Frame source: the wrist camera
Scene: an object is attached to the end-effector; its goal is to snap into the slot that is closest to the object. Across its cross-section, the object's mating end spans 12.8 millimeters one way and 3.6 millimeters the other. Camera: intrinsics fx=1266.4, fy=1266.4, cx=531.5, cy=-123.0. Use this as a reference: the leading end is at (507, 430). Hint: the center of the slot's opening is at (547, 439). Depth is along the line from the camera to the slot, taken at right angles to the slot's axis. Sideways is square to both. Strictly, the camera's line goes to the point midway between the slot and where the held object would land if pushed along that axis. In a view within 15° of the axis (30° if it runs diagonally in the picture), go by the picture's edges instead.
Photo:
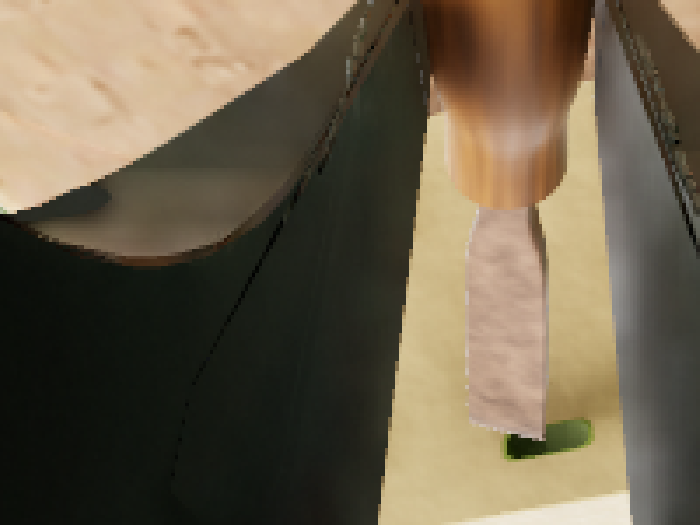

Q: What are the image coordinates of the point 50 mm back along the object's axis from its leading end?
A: (508, 257)
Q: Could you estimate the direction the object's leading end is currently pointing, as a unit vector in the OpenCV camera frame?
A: [-0.02, 0.77, 0.64]
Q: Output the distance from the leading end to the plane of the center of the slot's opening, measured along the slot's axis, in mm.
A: 4.2 mm
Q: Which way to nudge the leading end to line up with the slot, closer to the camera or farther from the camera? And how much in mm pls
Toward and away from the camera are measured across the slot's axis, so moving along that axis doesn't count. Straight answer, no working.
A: closer, 3.0 mm
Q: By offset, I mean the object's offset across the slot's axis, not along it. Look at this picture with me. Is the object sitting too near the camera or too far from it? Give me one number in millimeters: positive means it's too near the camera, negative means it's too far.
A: -3.0 mm
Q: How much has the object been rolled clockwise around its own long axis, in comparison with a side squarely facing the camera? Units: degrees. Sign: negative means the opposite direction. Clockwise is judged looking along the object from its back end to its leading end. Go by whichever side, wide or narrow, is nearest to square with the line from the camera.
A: 14
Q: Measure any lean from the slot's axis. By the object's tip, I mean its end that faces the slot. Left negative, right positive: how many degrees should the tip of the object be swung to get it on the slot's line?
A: 14°
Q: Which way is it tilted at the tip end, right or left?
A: left
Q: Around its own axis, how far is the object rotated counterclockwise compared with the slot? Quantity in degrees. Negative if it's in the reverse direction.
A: -17
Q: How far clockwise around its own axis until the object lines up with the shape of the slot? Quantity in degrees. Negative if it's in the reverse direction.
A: -17
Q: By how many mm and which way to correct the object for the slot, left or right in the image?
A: 5.0 mm right
